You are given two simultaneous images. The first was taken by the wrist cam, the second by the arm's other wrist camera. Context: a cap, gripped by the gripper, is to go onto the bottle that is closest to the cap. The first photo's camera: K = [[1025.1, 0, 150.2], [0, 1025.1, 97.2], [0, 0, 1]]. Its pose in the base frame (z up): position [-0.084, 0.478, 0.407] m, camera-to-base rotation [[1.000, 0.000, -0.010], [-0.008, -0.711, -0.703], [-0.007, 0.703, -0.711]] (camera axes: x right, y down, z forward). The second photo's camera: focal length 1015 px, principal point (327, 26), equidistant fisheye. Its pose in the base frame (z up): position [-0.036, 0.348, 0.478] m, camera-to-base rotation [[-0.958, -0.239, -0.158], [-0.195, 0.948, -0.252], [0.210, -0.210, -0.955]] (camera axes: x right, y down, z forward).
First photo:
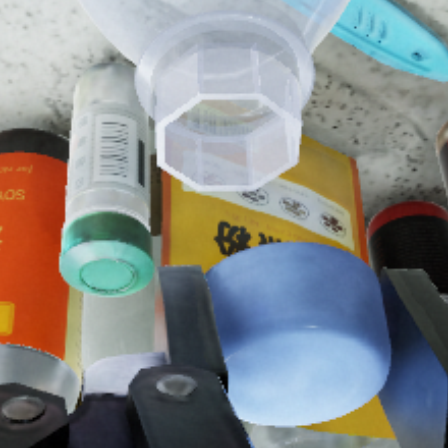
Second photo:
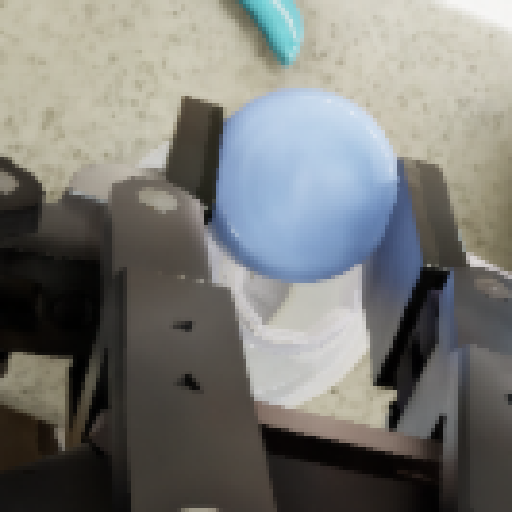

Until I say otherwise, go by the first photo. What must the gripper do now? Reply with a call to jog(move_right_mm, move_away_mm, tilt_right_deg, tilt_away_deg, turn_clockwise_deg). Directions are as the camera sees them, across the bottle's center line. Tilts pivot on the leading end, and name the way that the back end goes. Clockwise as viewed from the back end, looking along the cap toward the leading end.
jog(-7.4, -15.8, -2, 2, 0)
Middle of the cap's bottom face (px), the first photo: (284, 300)
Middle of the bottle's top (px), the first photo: (227, 144)
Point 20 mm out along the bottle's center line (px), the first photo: (233, 236)
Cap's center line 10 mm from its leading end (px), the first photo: (291, 351)
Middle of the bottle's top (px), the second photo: (301, 278)
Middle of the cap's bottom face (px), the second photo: (290, 187)
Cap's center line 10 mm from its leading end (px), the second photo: (299, 185)
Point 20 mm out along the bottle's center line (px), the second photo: (322, 282)
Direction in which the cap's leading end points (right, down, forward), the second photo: [-0.18, 0.19, 0.97]
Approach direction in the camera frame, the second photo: [-0.21, 0.21, 0.95]
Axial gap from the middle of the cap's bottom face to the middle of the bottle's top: 22 mm
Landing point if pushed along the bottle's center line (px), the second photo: (270, 193)
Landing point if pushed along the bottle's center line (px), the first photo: (274, 199)
